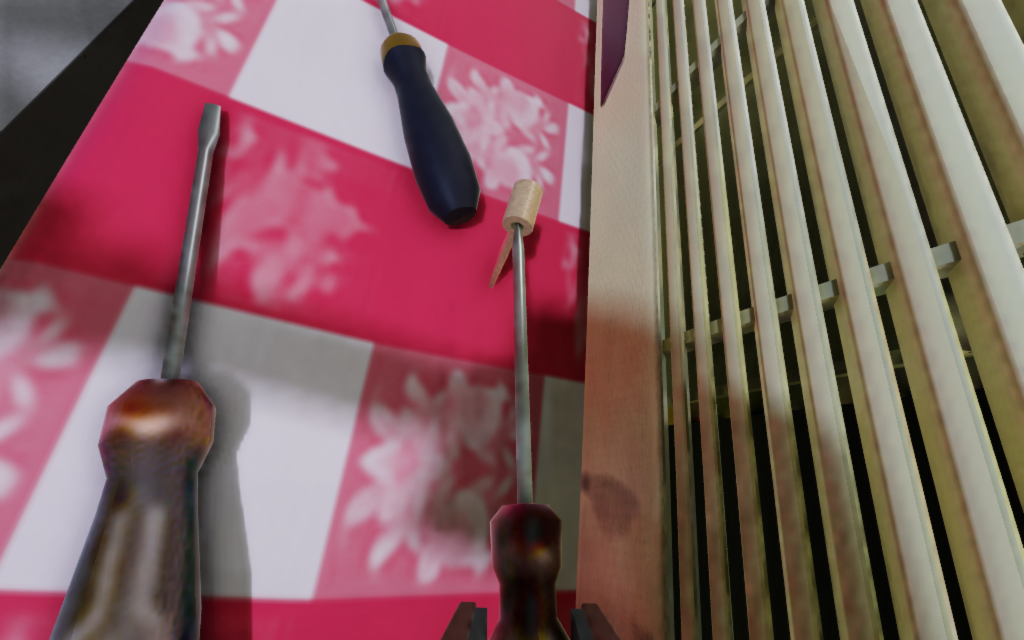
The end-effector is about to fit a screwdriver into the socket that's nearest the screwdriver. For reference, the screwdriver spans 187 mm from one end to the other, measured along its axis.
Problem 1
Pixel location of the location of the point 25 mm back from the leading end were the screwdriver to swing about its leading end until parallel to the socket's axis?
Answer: (502, 276)

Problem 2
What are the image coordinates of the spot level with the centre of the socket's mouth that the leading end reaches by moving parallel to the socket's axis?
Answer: (517, 223)

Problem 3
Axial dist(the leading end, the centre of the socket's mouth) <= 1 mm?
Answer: yes

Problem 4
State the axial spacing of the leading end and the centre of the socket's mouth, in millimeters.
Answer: 0.2

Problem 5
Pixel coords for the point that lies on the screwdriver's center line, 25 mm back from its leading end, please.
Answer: (519, 277)

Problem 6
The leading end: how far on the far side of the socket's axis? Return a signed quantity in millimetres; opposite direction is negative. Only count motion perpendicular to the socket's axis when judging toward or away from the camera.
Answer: -1.9

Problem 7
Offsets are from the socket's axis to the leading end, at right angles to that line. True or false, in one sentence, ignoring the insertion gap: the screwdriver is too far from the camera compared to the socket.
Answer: False, it is not too far from the camera.

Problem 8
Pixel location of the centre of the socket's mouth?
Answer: (517, 226)

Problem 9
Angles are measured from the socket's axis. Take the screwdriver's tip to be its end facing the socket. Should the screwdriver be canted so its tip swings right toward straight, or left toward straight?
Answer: Right

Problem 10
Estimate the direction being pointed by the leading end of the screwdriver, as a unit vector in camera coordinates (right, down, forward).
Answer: [-0.02, -0.90, 0.43]

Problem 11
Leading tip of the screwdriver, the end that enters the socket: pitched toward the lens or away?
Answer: Away

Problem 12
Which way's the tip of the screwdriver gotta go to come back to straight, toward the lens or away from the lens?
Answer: Toward

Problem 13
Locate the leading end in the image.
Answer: (517, 224)
